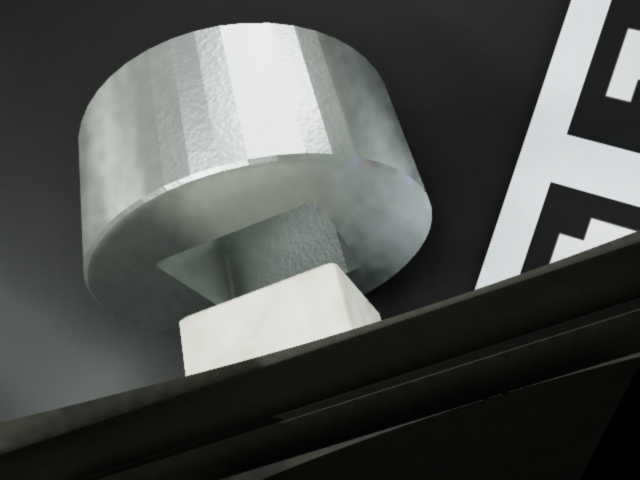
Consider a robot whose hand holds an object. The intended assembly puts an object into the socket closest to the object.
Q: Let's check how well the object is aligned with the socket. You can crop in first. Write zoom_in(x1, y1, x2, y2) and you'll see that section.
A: zoom_in(110, 100, 490, 480)
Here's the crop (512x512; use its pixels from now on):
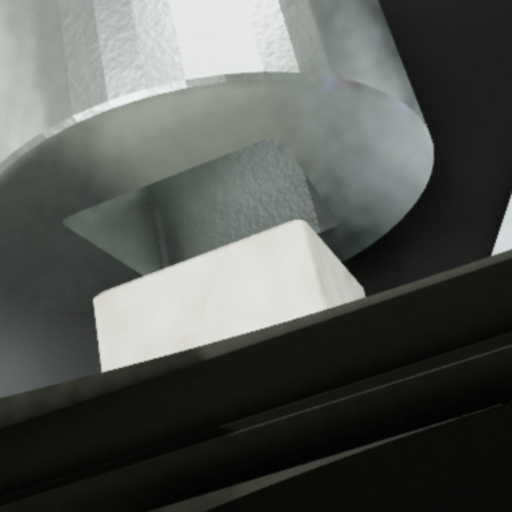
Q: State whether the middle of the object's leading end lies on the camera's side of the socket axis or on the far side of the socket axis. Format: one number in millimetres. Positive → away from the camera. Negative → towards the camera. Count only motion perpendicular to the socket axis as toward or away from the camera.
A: -2.3
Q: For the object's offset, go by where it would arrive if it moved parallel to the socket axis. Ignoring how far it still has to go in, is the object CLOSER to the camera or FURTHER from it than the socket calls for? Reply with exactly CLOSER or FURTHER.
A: CLOSER
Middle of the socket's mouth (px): [212, 222]
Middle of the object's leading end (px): [238, 289]
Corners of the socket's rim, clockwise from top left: [57, 220], [277, 134], [341, 224], [164, 289]
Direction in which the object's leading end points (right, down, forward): [-0.22, -0.85, 0.48]
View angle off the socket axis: 62.9°
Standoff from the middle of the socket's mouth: 12.4 mm
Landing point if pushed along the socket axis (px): [221, 213]
